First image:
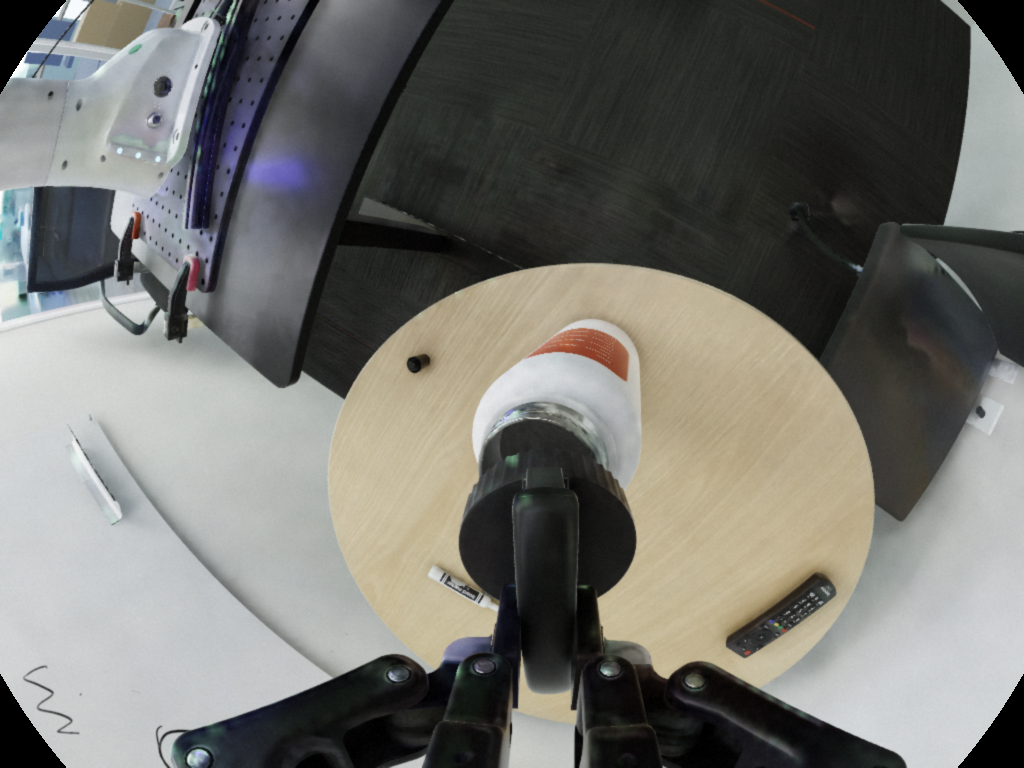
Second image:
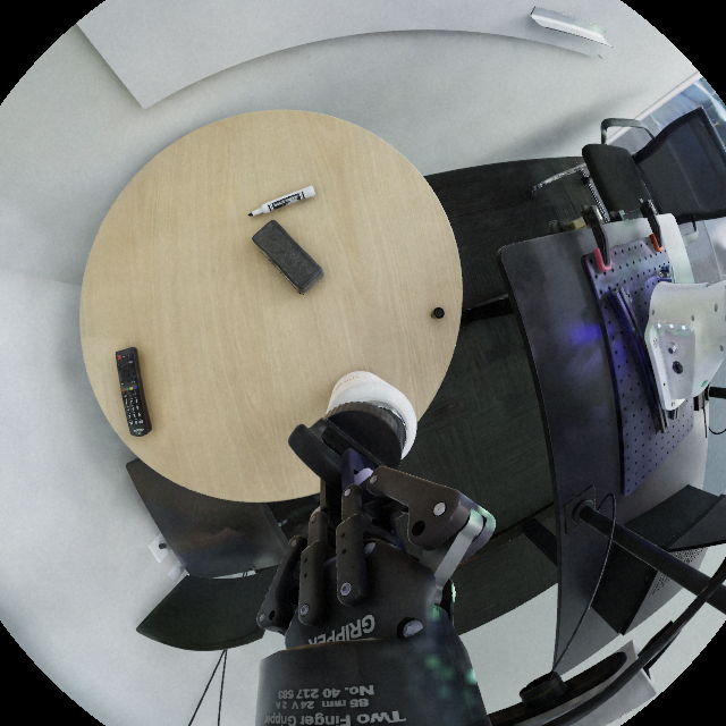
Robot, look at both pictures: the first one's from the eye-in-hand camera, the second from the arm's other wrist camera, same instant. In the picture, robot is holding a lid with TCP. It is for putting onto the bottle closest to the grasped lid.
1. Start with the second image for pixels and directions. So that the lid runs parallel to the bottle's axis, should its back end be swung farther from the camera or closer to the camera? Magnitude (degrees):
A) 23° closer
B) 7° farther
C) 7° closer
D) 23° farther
C

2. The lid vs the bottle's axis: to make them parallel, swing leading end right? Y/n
no

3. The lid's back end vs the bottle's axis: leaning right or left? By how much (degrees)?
11° left

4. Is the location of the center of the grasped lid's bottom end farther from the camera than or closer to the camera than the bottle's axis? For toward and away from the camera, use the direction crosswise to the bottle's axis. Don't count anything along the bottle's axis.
closer

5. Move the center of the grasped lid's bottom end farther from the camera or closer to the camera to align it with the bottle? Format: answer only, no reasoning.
farther
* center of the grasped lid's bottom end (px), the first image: (546, 520)
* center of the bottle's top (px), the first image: (537, 477)
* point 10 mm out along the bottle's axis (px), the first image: (531, 487)
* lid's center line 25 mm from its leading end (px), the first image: (547, 559)
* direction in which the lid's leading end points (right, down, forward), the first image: [0.07, -0.27, 0.96]
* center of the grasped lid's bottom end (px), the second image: (359, 441)
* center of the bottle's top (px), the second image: (374, 438)
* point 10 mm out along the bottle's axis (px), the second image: (375, 441)
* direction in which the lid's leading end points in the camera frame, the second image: [0.10, -0.19, 0.98]
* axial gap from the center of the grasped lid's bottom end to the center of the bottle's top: 16.0 mm
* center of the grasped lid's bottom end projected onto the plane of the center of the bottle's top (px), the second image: (358, 436)
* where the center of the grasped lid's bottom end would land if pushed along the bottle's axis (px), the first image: (554, 501)

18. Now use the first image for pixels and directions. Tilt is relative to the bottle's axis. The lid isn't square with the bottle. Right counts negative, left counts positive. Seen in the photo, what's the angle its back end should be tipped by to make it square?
13°

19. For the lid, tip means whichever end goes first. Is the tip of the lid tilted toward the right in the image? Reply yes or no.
no

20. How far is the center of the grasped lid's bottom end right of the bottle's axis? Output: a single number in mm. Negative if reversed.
11.6

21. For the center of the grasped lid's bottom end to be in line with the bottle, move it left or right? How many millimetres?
11.6 mm left
